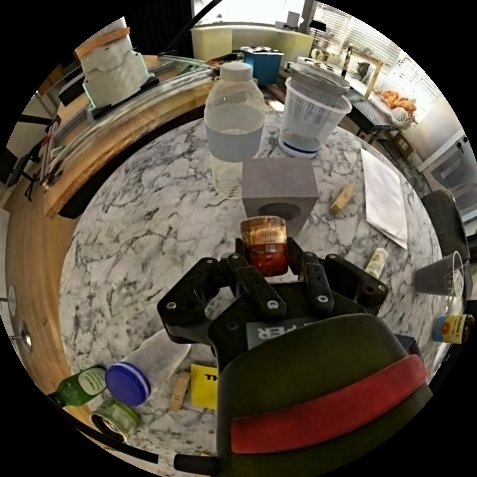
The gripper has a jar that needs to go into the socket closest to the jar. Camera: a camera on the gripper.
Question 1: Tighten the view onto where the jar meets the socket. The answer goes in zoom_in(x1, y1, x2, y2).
zoom_in(210, 180, 340, 310)
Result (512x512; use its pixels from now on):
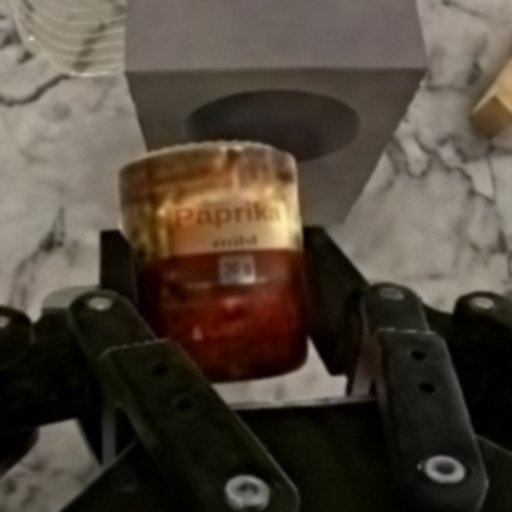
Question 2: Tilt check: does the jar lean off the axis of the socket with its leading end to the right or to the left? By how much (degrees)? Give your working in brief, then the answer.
Leading end at (204, 157)
50 mm back along its center line: (221, 357)
If it were straight, that would be at (204, 357)
The difference has a component of 15.5 px to the right
At about 4.17 px/mm, that's 15.5 / 4.17 = 3.7 mm
Its tail end leans asin(3.7 / 50) = 4° that way, so its leading end points to the left
Final answer: Left, 4°
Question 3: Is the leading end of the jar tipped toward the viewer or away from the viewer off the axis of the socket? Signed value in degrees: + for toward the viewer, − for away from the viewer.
+9
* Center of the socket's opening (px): (271, 131)
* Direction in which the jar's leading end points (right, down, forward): [-0.07, -0.99, 0.13]
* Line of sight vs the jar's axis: 77°
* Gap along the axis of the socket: 7.2 mm
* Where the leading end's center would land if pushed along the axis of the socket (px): (204, 131)
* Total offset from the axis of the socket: 17.4 mm
